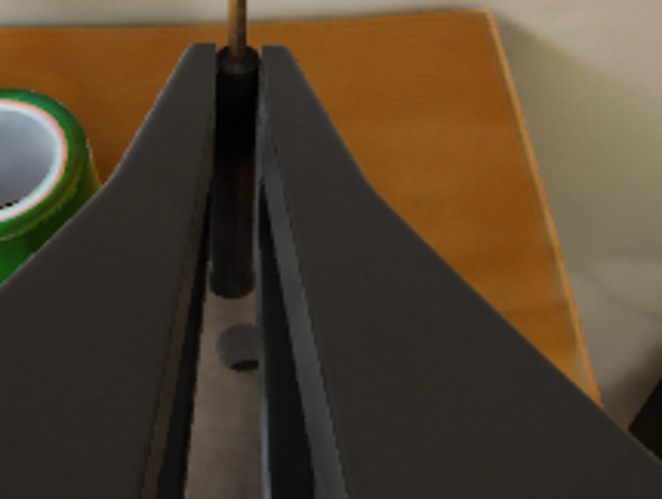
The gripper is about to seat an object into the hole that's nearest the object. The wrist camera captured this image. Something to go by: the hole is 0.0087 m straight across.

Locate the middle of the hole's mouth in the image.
(243, 347)

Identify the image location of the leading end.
(231, 282)

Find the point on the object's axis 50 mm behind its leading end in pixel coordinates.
(236, 31)

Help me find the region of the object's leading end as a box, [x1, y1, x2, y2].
[207, 264, 256, 302]

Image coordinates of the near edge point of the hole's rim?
(247, 371)

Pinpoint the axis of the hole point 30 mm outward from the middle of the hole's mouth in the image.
(227, 248)

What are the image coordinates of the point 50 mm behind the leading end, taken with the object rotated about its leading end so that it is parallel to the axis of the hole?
(196, 55)

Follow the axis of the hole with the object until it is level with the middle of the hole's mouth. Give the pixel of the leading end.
(237, 318)

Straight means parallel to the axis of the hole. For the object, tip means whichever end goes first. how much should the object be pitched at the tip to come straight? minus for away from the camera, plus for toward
-4°

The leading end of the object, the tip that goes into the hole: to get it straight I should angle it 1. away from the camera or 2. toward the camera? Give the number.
1

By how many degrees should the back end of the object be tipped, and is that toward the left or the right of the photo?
6°, toward the left.

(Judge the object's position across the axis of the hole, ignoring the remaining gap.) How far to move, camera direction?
5.7 mm toward the camera.

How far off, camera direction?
5.7 mm too far from the camera.

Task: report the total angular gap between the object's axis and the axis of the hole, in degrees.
7°
